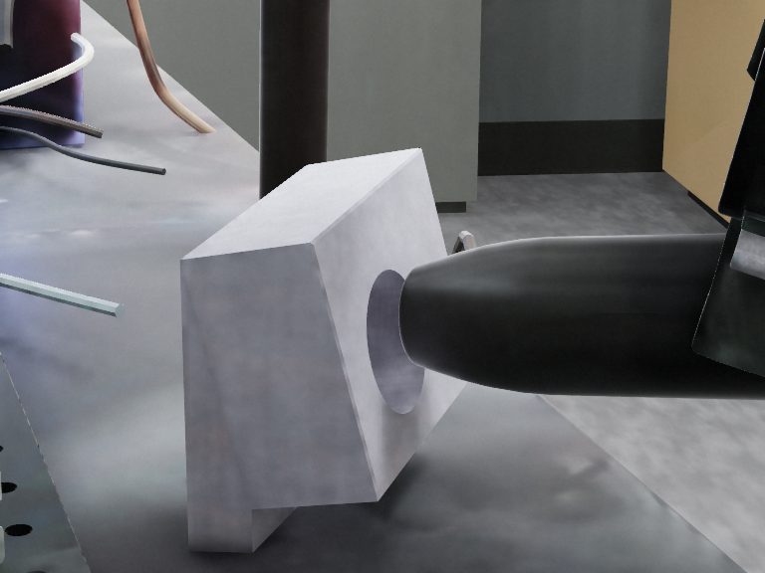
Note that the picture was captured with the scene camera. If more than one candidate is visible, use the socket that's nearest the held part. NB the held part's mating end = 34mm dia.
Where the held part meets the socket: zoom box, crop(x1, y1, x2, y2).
crop(270, 110, 730, 570)
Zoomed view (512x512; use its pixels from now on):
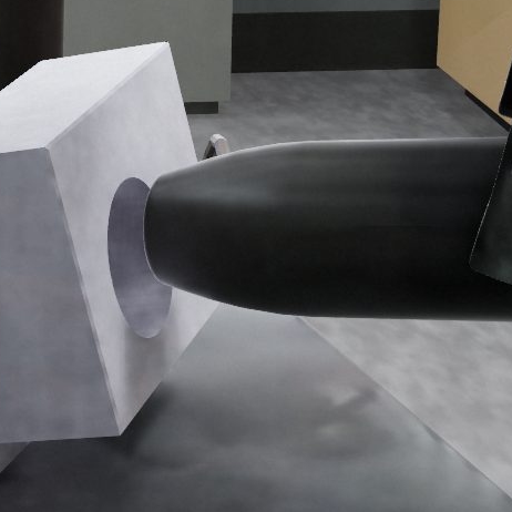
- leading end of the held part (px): (160, 228)
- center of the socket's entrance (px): (141, 257)
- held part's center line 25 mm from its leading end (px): (262, 229)
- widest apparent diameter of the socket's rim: 161 px
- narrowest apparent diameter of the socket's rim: 63 px
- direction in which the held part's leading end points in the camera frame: [-0.92, 0.00, 0.38]
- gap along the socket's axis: 4.1 mm
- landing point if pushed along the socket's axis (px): (143, 230)
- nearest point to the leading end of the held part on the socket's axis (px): (157, 255)
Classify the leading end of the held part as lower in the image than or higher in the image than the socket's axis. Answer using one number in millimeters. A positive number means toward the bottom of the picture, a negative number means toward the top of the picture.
-6.1
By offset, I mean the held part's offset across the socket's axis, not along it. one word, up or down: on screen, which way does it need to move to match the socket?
down
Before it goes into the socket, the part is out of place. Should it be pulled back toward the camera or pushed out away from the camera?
Pulled back
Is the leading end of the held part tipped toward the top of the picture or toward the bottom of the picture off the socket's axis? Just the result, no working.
up
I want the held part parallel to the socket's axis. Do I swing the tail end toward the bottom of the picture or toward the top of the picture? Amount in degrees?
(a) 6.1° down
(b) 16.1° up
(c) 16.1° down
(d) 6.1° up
d
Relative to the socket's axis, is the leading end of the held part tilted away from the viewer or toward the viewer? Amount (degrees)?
1.4° toward
